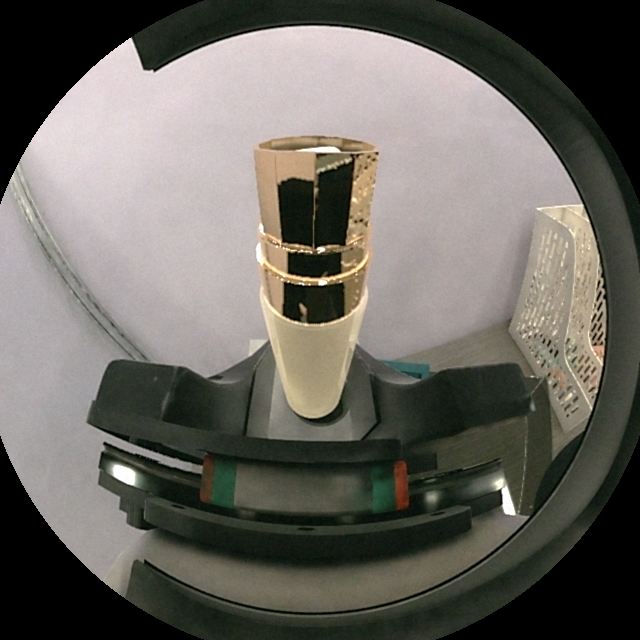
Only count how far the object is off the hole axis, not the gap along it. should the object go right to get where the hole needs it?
yes
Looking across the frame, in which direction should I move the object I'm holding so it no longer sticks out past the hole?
To the right.
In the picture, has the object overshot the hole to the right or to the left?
It has overshot to the left.
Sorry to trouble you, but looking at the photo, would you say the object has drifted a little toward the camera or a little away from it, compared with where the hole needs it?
away
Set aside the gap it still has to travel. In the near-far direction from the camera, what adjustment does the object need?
Move it nearer the camera.
